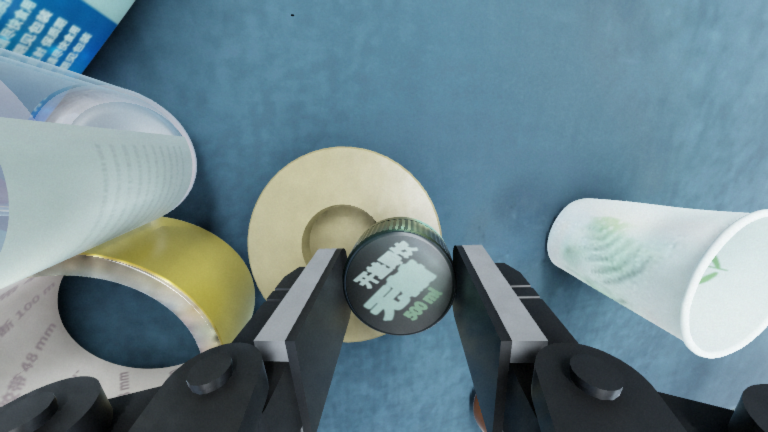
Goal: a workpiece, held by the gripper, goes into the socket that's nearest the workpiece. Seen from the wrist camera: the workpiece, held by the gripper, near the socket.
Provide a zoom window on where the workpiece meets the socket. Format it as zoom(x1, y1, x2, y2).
zoom(220, 70, 520, 370)
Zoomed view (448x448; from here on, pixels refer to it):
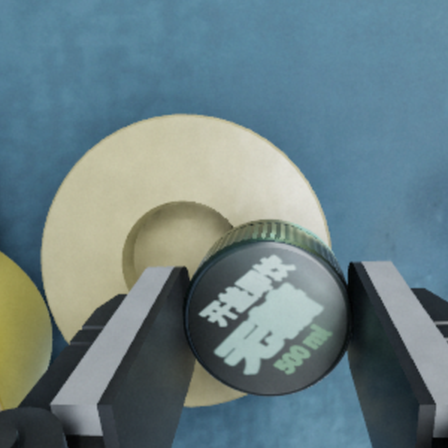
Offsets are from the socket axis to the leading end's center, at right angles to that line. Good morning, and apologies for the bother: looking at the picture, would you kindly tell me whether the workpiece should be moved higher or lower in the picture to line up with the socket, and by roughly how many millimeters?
Higher, by 2.4 mm
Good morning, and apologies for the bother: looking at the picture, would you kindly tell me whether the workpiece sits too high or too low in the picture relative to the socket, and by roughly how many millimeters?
Too low, by 2.4 mm
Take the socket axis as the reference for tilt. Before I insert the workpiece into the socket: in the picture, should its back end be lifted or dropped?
Lifted
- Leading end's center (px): (269, 289)
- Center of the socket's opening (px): (183, 263)
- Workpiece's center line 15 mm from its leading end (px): (269, 322)
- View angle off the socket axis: 15°
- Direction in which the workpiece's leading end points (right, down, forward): [0.07, -0.21, 0.98]
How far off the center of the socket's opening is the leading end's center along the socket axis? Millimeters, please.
Hard to tell from nearly end-on: roughly 10 to 22 mm. A side view would settle it.
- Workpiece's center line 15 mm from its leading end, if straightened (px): (269, 308)
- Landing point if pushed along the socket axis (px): (269, 273)
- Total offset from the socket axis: 22.6 mm
